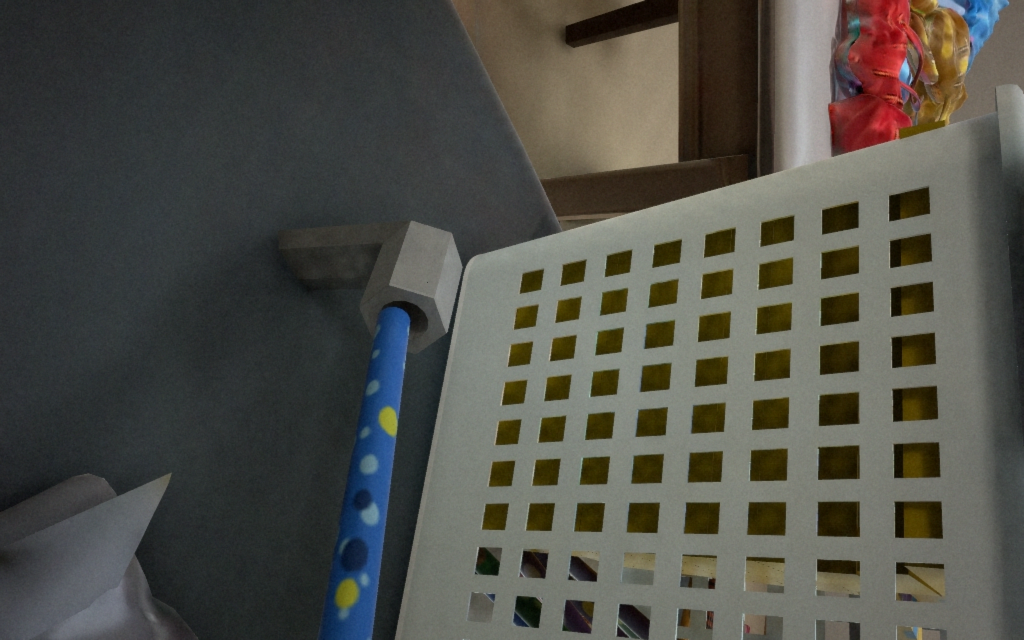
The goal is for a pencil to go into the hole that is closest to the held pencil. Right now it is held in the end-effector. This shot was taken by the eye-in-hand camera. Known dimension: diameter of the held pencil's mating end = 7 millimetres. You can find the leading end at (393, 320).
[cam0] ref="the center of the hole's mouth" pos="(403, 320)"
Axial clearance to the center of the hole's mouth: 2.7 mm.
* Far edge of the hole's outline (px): (397, 339)
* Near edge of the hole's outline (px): (409, 301)
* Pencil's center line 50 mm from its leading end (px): (367, 491)
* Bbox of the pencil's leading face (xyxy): [376, 306, 410, 334]
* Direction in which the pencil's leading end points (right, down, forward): [-0.04, -0.53, 0.84]
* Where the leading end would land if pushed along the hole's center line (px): (396, 312)
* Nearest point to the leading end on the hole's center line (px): (400, 328)
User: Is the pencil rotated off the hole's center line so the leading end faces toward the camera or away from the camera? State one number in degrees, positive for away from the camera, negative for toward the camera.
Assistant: +8
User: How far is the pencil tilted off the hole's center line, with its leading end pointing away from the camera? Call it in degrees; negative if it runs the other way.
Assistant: +8
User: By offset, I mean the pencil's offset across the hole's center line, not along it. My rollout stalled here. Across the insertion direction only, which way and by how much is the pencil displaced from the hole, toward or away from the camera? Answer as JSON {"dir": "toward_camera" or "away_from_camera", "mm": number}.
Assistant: {"dir": "toward_camera", "mm": 1.6}
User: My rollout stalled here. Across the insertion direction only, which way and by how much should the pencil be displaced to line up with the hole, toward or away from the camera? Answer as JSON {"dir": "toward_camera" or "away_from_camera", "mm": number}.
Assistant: {"dir": "away_from_camera", "mm": 1.6}
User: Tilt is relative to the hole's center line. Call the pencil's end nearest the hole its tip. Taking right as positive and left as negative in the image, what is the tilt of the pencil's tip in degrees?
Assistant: -5°
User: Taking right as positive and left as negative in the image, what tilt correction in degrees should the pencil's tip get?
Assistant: 5°
